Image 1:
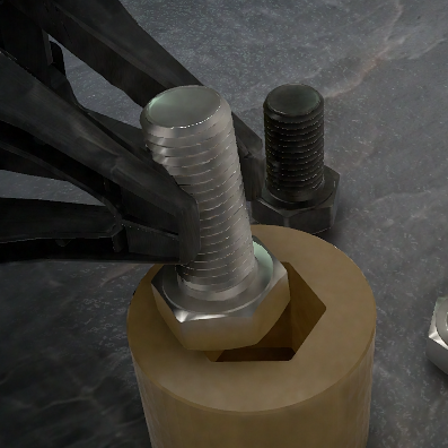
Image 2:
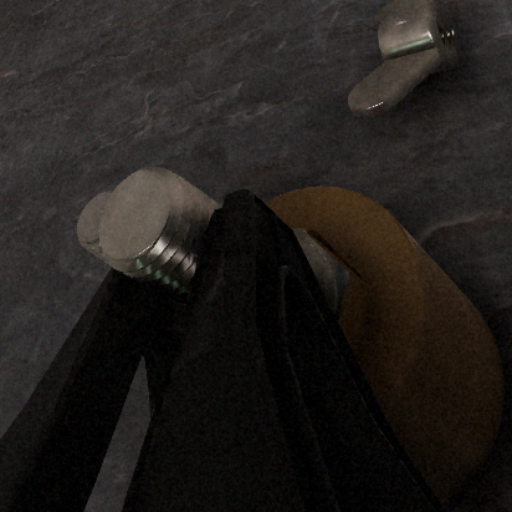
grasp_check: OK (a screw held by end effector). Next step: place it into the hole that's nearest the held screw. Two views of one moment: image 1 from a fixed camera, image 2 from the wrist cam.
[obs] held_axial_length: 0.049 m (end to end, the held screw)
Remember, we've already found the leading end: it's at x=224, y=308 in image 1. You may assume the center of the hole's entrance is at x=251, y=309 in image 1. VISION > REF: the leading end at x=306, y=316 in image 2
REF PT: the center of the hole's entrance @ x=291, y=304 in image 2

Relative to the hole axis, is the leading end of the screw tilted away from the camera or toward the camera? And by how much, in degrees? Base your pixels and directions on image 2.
away, 3.8°
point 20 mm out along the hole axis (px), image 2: x=233, y=258
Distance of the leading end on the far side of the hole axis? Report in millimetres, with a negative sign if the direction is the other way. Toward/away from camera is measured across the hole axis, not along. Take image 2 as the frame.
-5.5
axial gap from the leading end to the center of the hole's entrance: 1.3 mm
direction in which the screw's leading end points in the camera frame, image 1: [0.09, 0.75, 0.66]
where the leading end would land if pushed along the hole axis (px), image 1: x=225, y=312
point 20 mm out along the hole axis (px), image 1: x=246, y=240
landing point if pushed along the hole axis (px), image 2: x=309, y=319
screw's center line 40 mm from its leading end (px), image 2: x=173, y=236
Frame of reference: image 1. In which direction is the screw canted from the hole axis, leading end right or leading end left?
right
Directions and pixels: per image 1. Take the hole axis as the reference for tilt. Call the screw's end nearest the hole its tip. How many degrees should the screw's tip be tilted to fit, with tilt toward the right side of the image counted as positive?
-4.0°
